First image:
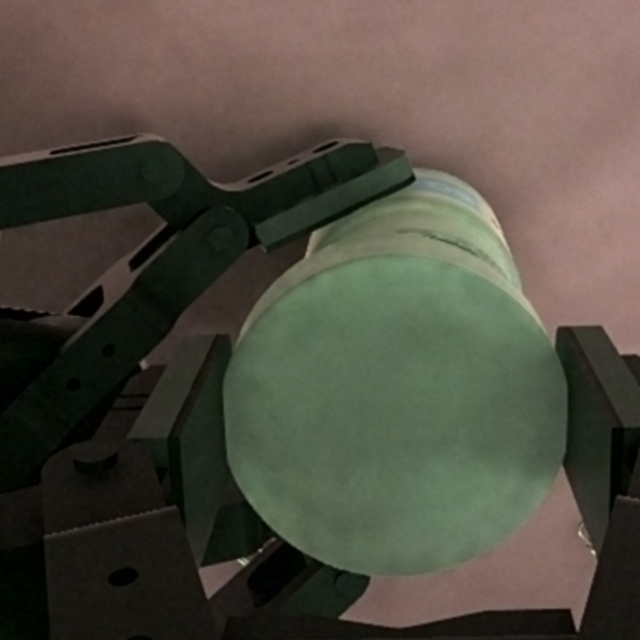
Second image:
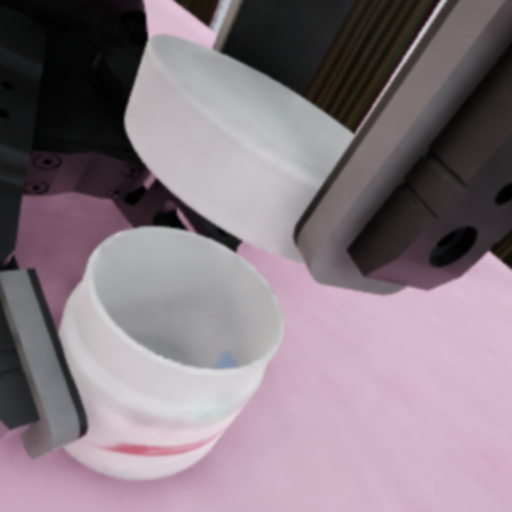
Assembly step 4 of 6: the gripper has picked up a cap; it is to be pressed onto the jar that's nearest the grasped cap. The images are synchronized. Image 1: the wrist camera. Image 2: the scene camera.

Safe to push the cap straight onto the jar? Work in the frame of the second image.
No. Shift the cap 0.20 cm left and 0.49 cm closer to the camera. Then push it straight on.
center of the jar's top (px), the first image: [408, 336]
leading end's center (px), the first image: [393, 385]
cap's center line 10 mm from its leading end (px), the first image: [392, 414]
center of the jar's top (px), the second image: [199, 289]
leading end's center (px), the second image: [267, 181]
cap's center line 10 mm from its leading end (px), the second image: [291, 136]
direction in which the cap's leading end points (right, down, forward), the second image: [-0.51, 0.69, 0.52]
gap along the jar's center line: 2.94 cm
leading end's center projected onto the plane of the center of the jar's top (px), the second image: [212, 281]
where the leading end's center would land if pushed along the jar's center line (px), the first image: [392, 317]
